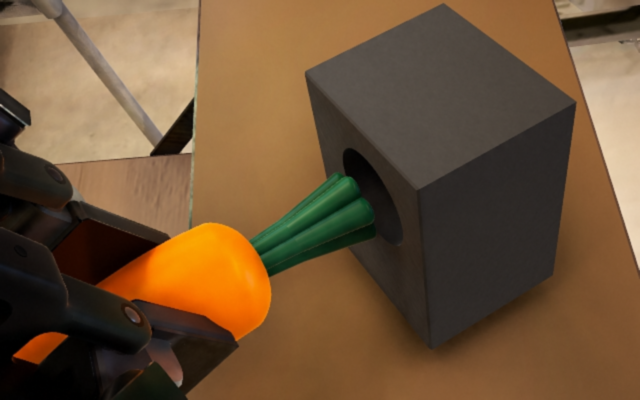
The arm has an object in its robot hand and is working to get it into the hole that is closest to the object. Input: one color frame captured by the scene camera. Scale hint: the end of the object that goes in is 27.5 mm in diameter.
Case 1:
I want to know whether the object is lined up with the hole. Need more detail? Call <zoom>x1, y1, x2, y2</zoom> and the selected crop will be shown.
<zoom>70, 30, 400, 360</zoom>
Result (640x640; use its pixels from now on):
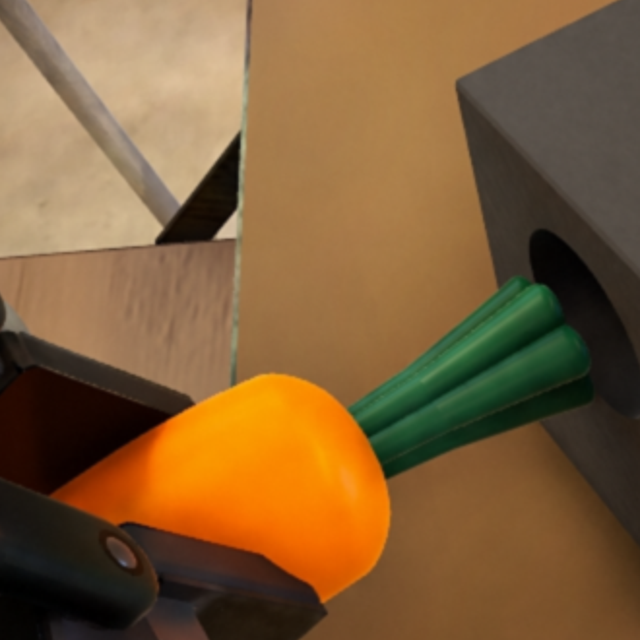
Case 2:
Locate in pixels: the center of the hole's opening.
(585, 324)
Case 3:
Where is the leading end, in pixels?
(563, 333)
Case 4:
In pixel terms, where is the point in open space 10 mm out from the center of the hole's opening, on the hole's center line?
(524, 358)
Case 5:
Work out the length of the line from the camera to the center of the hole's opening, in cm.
20.7 cm
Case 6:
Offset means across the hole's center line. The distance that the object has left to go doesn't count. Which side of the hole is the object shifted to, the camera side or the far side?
The camera side, 1.9 mm.
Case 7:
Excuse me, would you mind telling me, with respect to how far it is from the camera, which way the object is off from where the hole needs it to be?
Too near the camera
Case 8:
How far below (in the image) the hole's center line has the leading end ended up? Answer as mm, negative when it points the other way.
-0.4
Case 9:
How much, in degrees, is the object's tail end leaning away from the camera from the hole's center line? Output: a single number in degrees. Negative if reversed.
-1
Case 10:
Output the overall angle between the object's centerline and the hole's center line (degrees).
1°
